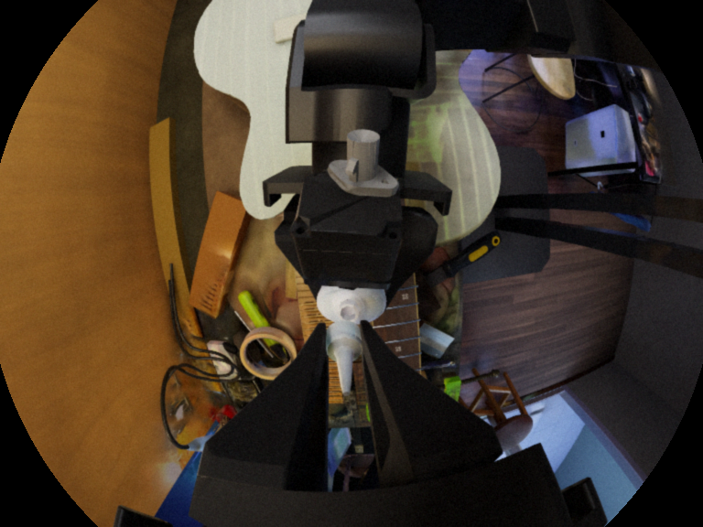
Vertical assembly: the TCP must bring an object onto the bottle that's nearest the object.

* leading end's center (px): [343, 335]
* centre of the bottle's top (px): [348, 313]
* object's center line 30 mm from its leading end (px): [345, 383]
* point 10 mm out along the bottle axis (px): [347, 320]
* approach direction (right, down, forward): [0.05, -0.21, 0.98]
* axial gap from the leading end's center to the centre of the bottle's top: 30.4 mm
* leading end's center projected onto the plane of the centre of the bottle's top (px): [347, 309]
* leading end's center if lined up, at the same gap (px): [344, 339]
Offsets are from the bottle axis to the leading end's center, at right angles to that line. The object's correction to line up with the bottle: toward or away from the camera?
Away
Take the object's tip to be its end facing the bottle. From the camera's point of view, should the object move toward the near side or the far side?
Toward the far side.
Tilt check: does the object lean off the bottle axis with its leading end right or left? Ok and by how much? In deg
left, 7 deg
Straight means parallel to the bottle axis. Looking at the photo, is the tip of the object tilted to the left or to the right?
To the left.
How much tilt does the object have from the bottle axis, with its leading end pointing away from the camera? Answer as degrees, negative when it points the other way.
-8
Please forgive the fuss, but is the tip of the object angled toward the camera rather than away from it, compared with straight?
Yes
